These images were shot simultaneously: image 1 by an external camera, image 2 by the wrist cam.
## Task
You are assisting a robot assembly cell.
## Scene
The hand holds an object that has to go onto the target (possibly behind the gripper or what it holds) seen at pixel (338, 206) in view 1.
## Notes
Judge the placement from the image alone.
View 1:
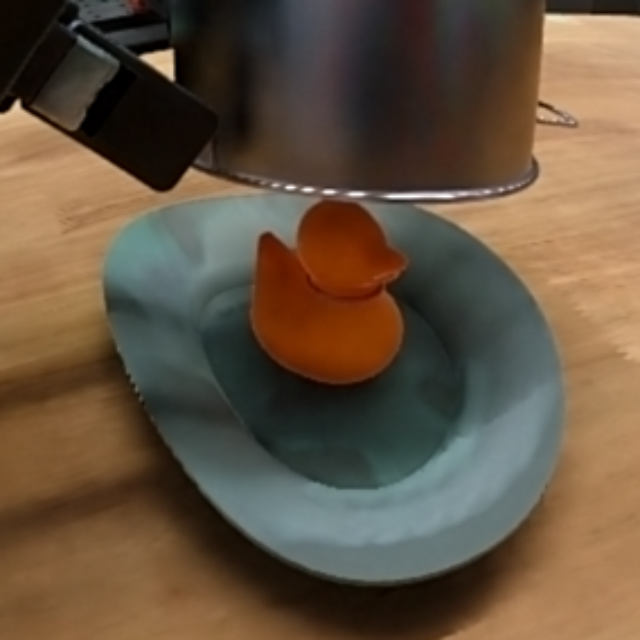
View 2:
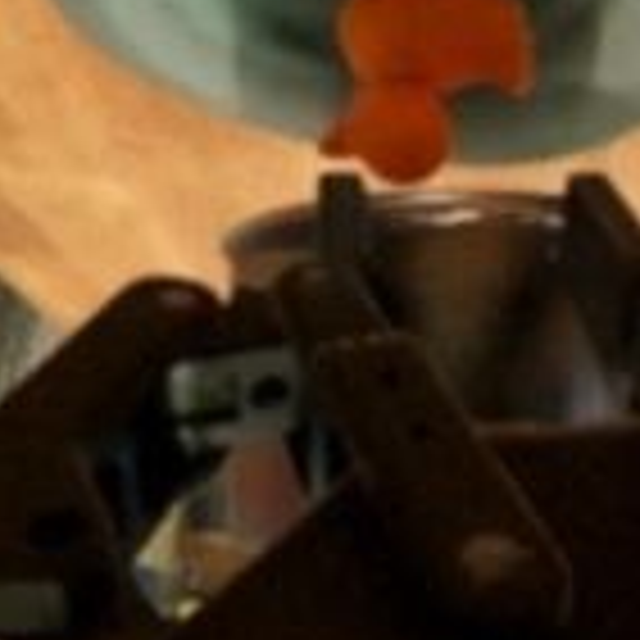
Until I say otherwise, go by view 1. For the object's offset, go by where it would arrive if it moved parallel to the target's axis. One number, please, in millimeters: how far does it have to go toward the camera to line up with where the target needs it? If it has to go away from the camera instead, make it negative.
+11 mm
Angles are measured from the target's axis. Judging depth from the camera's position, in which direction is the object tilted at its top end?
Away from the camera's position
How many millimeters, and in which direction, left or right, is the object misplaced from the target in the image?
4 mm, right
